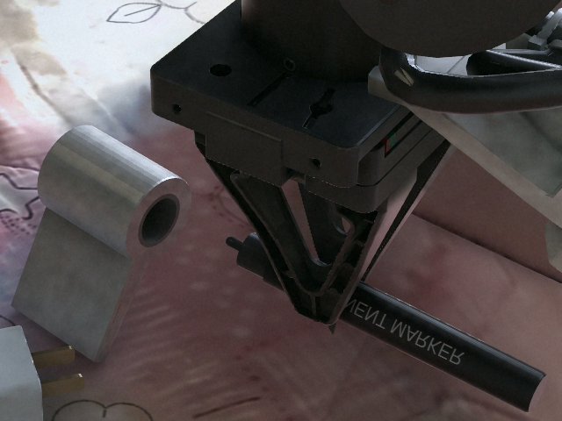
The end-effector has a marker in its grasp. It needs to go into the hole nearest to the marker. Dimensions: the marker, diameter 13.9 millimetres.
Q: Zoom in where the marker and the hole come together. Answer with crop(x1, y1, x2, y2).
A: crop(130, 140, 310, 320)
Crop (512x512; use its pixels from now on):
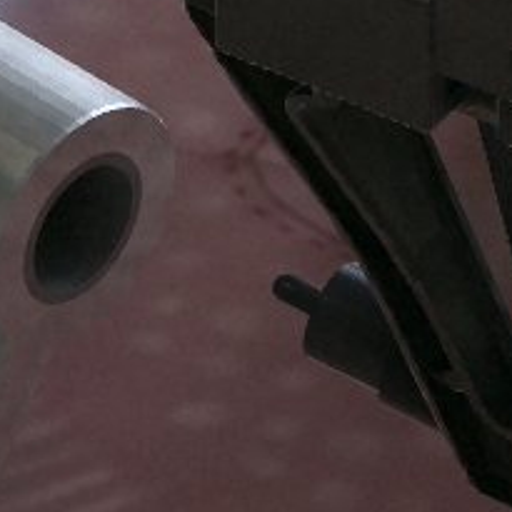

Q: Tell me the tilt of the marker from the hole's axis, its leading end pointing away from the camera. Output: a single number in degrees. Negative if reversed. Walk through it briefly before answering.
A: Leading end at (274, 281)
10 mm back along its center line: (349, 319)
If it were straight, that would be at (341, 322)
The difference has a component of 7.0 px farther from the camera
At about 4.45 px/mm, that's 7.0 / 4.45 = 1.6 mm
Its rear end leans asin(1.6 / 10) = 9° that way, so its leading end points closer to the camera
=> -9

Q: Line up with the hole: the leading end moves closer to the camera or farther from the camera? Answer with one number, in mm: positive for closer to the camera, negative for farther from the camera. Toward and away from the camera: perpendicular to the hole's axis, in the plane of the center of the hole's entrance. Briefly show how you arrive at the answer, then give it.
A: Leading end at (274, 281), hole at (83, 228)
Gap along the axis ≈ 23.8 mm
Pushed straight in, it lands at (117, 188)
Its miss has a component of 8.7 px farther from the camera
Scale that way ≈ 4.73 px/mm
Offset = 8.7 / 4.73 = 1.8 mm
=> 1.8

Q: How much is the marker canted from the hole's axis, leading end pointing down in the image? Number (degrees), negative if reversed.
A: 4

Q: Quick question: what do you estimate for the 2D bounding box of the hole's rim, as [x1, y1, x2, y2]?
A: [33, 164, 132, 292]

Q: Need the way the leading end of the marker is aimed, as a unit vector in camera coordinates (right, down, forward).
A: [-0.85, -0.41, 0.34]

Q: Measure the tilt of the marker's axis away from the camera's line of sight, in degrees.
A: 69°

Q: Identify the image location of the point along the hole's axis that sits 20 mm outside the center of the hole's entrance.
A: (213, 307)

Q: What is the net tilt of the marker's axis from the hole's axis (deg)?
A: 10°
